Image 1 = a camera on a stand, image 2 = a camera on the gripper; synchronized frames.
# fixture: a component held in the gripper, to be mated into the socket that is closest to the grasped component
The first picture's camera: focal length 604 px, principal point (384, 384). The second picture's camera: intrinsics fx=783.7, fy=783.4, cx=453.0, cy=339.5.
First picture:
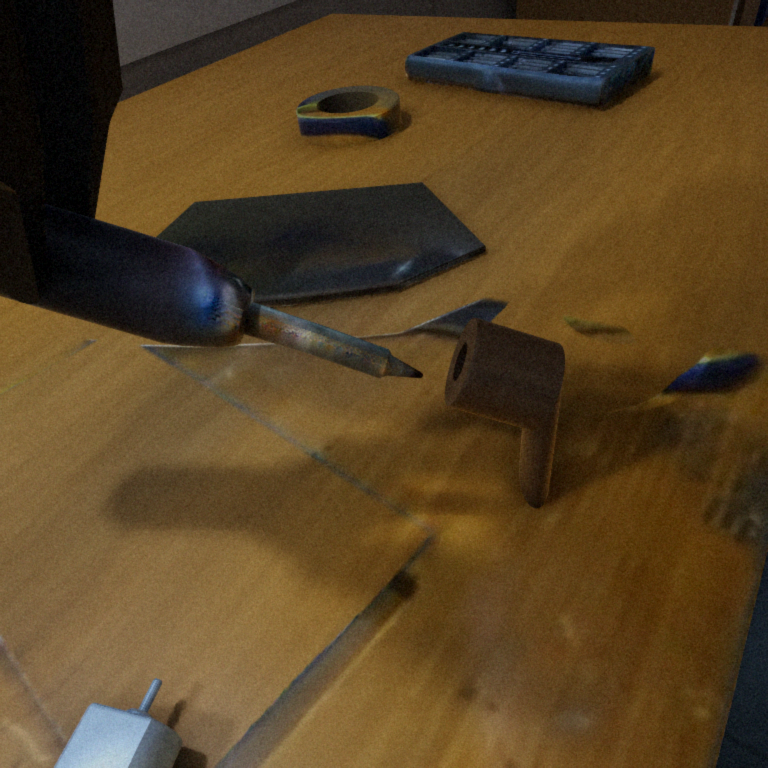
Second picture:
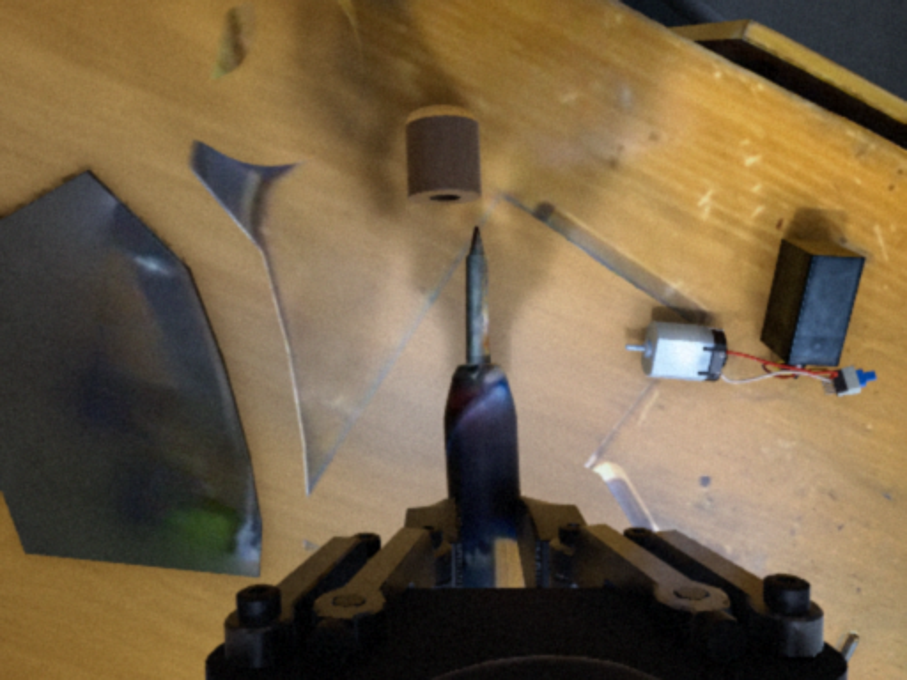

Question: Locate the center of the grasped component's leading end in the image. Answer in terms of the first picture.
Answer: (423, 376)
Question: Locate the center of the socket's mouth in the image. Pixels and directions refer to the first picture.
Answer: (460, 361)
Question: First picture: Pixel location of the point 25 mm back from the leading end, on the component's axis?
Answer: (314, 343)
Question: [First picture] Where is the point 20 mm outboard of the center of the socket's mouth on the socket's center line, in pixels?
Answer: (378, 337)
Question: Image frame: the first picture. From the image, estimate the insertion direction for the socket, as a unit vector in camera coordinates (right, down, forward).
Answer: [0.96, 0.28, 0.10]
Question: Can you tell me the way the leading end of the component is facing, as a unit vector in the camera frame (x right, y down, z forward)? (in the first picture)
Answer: [0.95, 0.28, 0.11]
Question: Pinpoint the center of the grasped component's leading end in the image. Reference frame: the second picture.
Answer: (476, 225)
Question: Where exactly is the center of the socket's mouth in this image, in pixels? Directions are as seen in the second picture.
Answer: (444, 197)
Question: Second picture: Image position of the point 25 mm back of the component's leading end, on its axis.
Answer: (479, 311)
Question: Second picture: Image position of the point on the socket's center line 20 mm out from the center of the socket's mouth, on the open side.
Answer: (447, 266)
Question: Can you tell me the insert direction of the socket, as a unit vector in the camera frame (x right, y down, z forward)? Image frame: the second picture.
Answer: [-0.04, -1.00, 0.02]
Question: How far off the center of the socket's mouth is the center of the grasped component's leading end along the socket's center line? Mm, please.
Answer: 8.6 mm
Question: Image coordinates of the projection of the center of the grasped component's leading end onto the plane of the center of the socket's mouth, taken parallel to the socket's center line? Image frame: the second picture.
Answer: (475, 196)
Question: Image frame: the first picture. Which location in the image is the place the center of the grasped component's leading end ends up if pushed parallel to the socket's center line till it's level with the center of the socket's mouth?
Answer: (459, 386)
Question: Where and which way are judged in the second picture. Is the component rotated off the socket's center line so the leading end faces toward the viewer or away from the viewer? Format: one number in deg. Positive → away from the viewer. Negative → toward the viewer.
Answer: 0
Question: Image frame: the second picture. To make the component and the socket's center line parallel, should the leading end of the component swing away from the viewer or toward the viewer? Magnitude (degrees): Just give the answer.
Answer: 0 deg
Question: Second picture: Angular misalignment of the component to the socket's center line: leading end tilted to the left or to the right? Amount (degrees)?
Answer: 0 deg
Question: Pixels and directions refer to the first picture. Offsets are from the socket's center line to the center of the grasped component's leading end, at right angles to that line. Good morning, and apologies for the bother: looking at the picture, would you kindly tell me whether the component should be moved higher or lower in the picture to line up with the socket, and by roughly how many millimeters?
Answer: Higher, by 5.5 mm
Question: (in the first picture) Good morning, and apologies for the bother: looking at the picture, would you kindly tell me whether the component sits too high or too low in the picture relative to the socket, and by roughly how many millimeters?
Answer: Too low, by 5.5 mm
